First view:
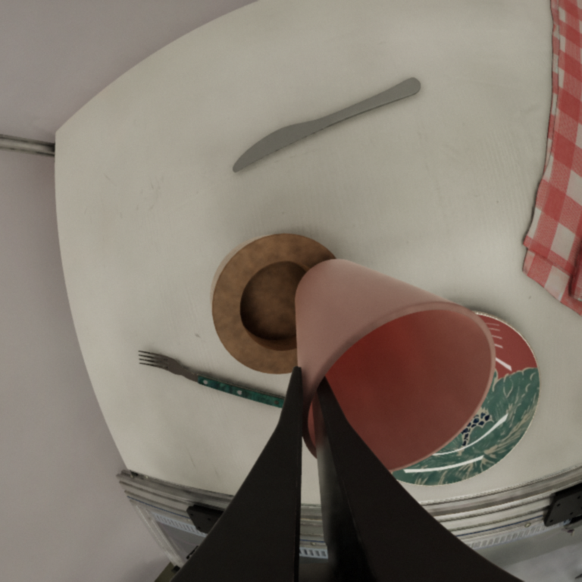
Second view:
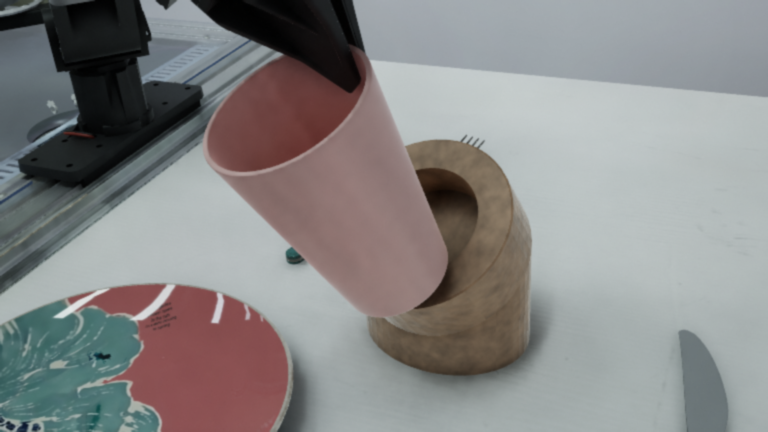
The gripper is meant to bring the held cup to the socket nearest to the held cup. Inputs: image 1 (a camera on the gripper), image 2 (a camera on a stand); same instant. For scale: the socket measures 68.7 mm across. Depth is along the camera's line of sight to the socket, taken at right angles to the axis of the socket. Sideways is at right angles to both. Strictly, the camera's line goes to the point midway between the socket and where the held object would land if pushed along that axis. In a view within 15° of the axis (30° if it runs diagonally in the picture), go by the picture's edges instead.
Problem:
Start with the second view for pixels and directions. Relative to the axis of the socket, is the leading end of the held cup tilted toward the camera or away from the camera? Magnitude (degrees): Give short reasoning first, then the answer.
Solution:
Leading end at (397, 273)
50 mm back along its center line: (357, 214)
If it were straight, that would be at (360, 232)
The difference has a component of 17.8 px away from the camera
At about 1.57 px/mm, that's 17.8 / 1.57 = 11.3 mm
Its tail end leans asin(11.3 / 50) = 13° that way, so its leading end points toward the camera
Answer: toward, 13°
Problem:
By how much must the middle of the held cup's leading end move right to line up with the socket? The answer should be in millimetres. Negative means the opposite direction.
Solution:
+28.7
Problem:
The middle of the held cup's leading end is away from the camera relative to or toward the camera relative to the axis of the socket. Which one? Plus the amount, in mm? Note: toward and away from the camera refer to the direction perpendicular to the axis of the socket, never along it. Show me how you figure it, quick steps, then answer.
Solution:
The second view: leading end at (397, 273), socket at (420, 220)
The first view: leading end at (334, 297), socket at (285, 307)
Let g be the gap along the axis, d the offset away from the second view's camera, and s the offset to the right in the second view
s ≈ -28.7 mm
In the second view it looks -15.6 mm out along the axis: 0.57 g + 0.82 d + 0.04 s = -15.6
In the first view it looks -27.6 mm across the axis (down is positive): 0.98 d + 0.18 s = -27.6
Solving: g = 7.6 mm, d = -22.9 mm
Answer: toward, 22.9 mm
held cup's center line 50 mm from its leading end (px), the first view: (354, 325)
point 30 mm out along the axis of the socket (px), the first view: (298, 316)
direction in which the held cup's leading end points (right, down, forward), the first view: [-0.11, -0.32, 0.94]
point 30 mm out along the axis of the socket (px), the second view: (401, 194)
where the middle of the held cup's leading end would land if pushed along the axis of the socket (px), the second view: (402, 278)
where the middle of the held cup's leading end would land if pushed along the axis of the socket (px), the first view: (330, 296)
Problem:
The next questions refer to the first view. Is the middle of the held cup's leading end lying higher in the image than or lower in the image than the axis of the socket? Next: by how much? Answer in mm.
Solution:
higher, 23.6 mm
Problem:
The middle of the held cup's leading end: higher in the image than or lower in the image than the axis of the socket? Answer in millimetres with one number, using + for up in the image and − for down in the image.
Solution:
+23.6
